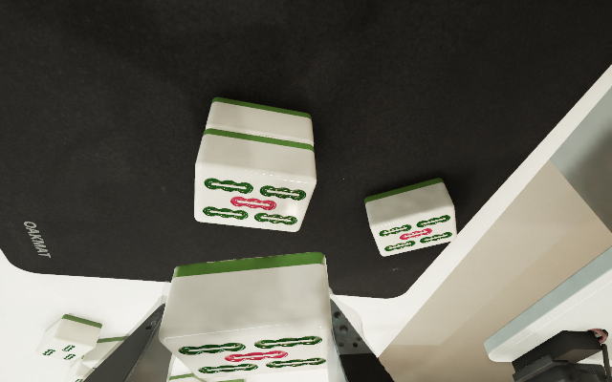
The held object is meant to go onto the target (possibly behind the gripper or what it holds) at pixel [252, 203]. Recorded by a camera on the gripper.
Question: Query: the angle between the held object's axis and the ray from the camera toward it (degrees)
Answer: 61 degrees
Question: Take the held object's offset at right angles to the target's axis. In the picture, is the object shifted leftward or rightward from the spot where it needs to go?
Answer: It's shifted rightward.
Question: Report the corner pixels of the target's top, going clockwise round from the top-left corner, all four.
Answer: (195, 163), (317, 182), (296, 235), (192, 222)
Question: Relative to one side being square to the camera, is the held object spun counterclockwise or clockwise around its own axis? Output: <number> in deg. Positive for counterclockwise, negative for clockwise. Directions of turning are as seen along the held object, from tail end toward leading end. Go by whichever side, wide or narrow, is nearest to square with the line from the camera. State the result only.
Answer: 13
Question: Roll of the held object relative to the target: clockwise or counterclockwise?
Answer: Counterclockwise
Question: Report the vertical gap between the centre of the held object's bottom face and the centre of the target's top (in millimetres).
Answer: 34.9 mm
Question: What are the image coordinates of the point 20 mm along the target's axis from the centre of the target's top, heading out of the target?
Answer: (248, 246)
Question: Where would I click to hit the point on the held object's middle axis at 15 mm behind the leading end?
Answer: (256, 332)
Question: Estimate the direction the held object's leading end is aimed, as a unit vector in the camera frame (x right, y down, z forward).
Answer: [-0.04, -0.72, 0.70]
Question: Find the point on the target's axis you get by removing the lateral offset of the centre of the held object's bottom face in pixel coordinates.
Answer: (245, 285)
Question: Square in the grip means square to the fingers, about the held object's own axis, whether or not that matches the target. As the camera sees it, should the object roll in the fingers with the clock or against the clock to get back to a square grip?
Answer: with the clock
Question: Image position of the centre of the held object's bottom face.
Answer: (259, 285)
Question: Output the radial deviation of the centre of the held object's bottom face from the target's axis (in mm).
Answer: 4.4 mm
